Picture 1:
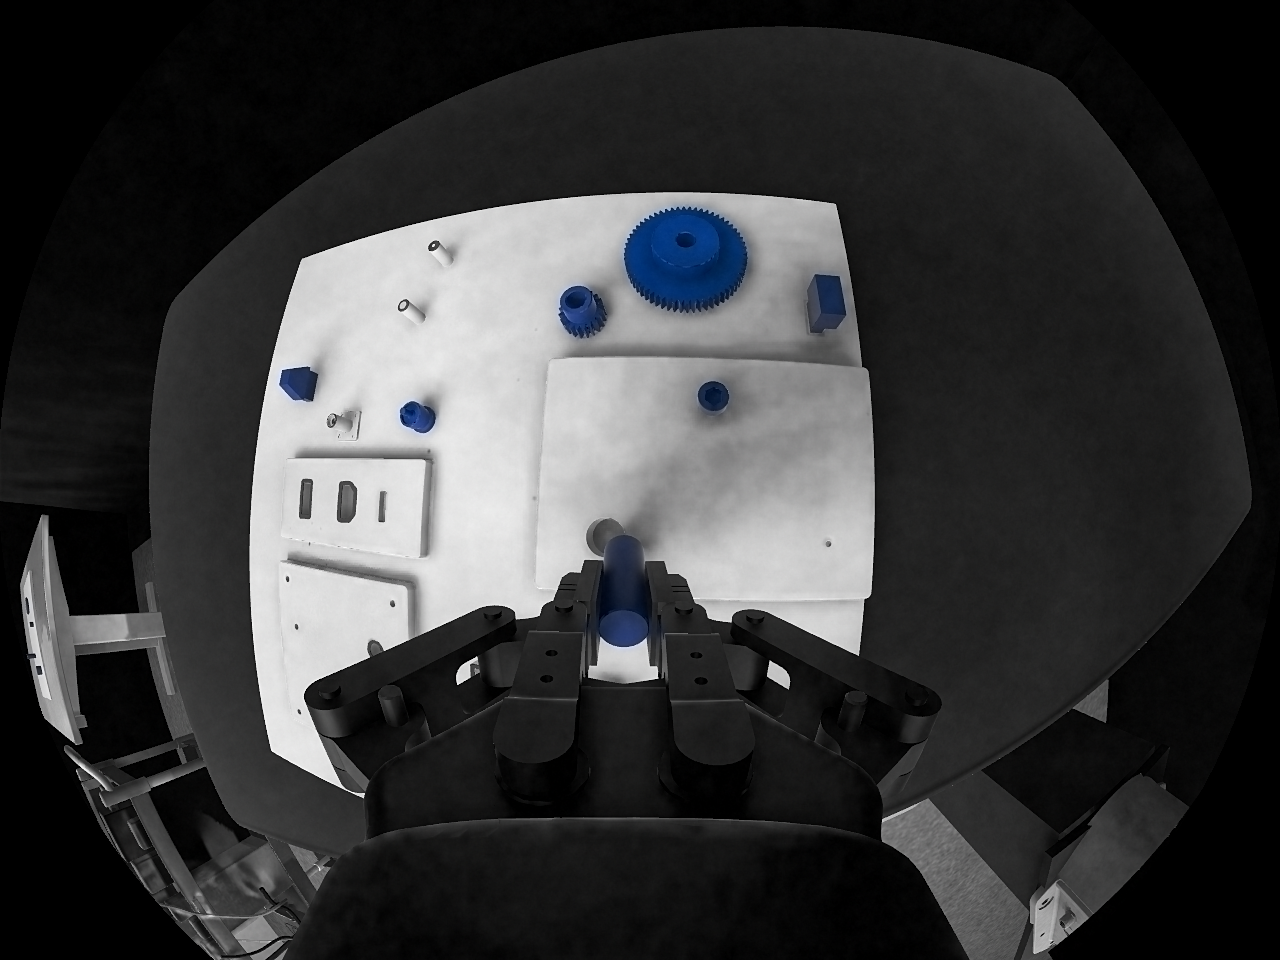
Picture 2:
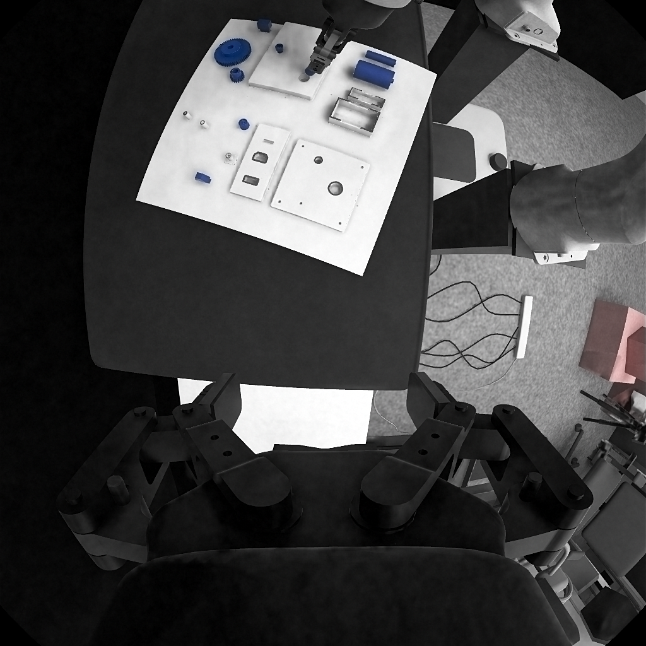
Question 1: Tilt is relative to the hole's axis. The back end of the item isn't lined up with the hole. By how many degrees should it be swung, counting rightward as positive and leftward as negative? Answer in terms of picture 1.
-7°

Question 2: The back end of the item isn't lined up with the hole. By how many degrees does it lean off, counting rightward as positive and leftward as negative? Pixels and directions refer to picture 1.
+7°

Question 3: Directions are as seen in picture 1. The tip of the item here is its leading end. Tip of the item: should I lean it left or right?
Right.

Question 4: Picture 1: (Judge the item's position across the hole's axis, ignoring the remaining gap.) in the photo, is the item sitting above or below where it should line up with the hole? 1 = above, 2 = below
2

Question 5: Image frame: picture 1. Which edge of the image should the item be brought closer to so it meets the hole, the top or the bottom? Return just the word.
top

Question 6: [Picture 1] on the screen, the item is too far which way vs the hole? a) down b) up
a

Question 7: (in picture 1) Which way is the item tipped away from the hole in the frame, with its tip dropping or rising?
rising

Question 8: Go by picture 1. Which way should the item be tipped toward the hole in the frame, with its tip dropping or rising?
dropping

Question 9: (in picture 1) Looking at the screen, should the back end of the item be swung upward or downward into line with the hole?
upward

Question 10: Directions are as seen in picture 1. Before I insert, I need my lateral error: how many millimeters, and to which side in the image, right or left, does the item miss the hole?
9.0 mm, right

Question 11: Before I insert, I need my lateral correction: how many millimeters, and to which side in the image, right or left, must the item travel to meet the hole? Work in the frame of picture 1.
9.0 mm, left
